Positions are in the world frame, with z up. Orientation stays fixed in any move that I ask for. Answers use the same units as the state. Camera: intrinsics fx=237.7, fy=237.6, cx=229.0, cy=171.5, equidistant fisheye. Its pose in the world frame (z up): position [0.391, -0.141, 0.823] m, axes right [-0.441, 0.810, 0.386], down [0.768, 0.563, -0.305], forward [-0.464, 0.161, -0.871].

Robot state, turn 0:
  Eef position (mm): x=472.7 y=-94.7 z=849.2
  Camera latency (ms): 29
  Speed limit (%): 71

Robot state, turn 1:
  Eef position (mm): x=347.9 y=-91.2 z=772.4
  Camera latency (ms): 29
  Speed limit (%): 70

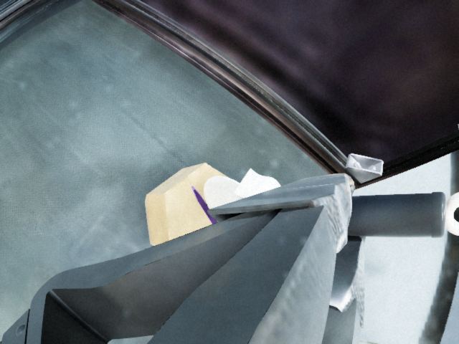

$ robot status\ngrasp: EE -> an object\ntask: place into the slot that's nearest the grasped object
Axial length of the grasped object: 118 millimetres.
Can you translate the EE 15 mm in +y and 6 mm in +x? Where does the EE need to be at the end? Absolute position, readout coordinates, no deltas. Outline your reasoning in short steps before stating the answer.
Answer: Now at x=347.9 y=-91.2 z=772.4
Move by x=6.0 y=15.0 z=0.0
x: 347.9 + 6.0 = 353.9
y: -91.2 + 15.0 = -76.2
z: 772.4 + 0.0 = 772.4
Answer: x=353.9 y=-76.2 z=772.4
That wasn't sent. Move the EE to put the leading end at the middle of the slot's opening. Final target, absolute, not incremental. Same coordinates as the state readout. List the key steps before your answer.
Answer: Now at x=347.9 y=-91.2 z=772.4
Move by x=0.3 y=2.3 z=-7.3
x: 347.9 + 0.3 = 348.2
y: -91.2 + 2.3 = -88.9
z: 772.4 - 7.3 = 765.1
Answer: x=348.2 y=-88.9 z=765.1
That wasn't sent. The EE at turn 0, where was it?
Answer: x=472.7 y=-94.7 z=849.2
